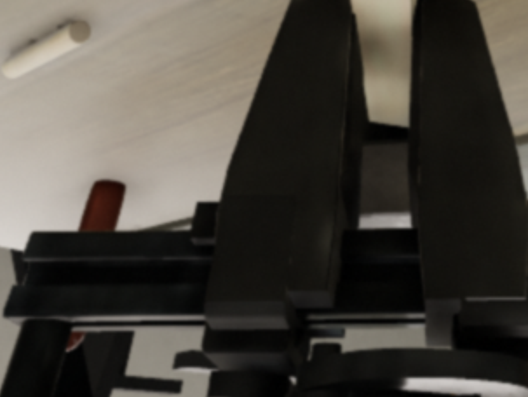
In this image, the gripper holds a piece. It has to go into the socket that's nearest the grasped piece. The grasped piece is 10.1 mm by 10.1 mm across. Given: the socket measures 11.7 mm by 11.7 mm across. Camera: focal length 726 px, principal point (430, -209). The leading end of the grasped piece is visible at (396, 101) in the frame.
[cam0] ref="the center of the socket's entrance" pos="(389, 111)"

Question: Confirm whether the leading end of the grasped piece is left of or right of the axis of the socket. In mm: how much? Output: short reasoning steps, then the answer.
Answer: Leading end at (396, 101), socket at (389, 111)
Gap along the axis ≈ 3.8 mm
Pushed straight in, it lands at (401, 108)
Its miss has a component of 12.1 px right
Scale that way ≈ 4.44 px/mm
Offset = 12.1 / 4.44 = 2.7 mm
Answer: Right, 2.7 mm
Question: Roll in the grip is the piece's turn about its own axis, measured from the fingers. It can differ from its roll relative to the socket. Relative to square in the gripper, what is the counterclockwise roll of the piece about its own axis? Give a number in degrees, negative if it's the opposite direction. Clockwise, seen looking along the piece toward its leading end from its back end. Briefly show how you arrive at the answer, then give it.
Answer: Across its leading end, its midline runs from (373, 97) to (419, 104)
Square in the fingers, that would run from (373, 101) to (420, 101)
So it's rolled about 9° clockwise
Answer: -9
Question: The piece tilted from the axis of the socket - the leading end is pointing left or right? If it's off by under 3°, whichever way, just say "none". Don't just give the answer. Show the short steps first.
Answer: Leading end at (396, 101)
30 mm back along its center line: (391, 34)
If it were straight, that would be at (353, 41)
The difference has a component of 36.1 px right
At about 5.21 px/mm, that's 36.1 / 5.21 = 6.9 mm
Its back end leans asin(6.9 / 30) = 13° that way, so its leading end points left
Answer: Left
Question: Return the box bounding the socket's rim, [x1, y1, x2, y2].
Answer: [361, 82, 415, 141]
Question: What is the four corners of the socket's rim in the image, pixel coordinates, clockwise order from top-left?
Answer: (365, 86), (415, 82), (414, 137), (361, 141)
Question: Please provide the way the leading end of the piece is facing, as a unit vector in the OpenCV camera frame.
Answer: [0.00, 0.71, 0.70]
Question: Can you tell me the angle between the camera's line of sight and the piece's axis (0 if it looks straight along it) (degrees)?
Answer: 22°
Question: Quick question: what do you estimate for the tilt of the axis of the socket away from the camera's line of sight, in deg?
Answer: 26°
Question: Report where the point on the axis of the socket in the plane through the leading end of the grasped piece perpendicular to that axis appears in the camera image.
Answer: (384, 104)
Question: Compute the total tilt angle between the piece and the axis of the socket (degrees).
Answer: 13°
